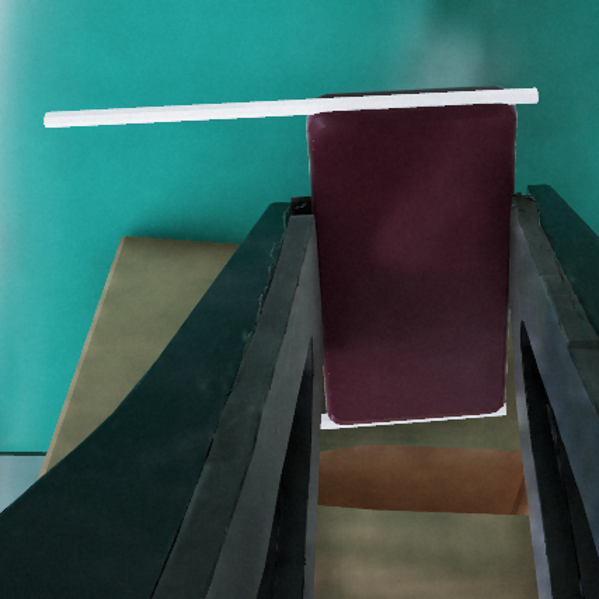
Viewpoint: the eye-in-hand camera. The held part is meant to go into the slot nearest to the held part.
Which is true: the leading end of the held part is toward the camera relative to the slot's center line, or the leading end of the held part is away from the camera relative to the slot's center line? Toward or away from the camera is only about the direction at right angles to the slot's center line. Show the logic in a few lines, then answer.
Leading end at (320, 424), slot at (362, 475)
Gap along the axis ≈ 11.7 mm
Pushed straight in, it lands at (312, 483)
Its miss has a component of 15.8 px toward the camera
Scale that way ≈ 8.04 px/mm
Offset = 15.8 / 8.04 = 2.0 mm
=> toward
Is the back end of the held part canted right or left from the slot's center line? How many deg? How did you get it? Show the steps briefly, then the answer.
Leading end at (320, 424)
30 mm back along its center line: (306, 211)
If it were straight, that would be at (347, 244)
The difference has a component of 47.9 px left
At about 9.39 px/mm, that's 47.9 / 9.39 = 5.1 mm
Its back end leans asin(5.1 / 30) = 10° that way, so its leading end points right
=> left, 10°
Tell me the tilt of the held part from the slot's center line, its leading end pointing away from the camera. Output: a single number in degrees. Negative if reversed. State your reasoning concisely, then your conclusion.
Leading end at (320, 424)
30 mm back along its center line: (306, 211)
If it were straight, that would be at (347, 244)
The difference has a component of 31.2 px away from the camera
At about 7.19 px/mm, that's 31.2 / 7.19 = 4.3 mm
Its back end leans asin(4.3 / 30) = 8° that way, so its leading end points toward the camera
=> -8
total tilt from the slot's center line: 13°
